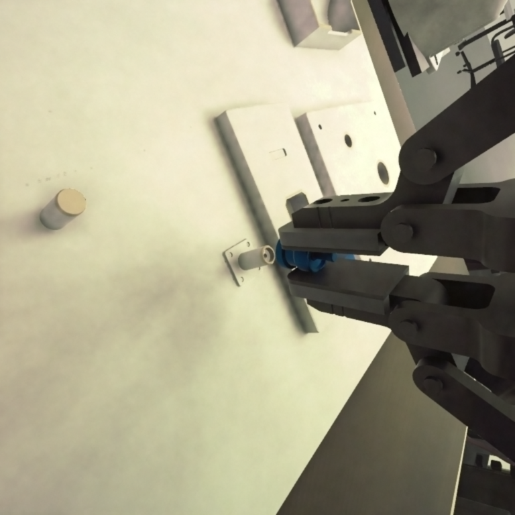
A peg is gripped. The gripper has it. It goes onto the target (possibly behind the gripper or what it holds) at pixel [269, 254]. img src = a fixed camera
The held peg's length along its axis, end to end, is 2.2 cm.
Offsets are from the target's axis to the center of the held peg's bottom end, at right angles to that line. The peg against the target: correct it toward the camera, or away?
away
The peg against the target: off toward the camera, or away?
toward the camera
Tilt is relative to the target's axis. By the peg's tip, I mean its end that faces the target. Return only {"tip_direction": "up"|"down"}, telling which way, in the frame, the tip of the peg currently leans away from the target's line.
{"tip_direction": "up"}
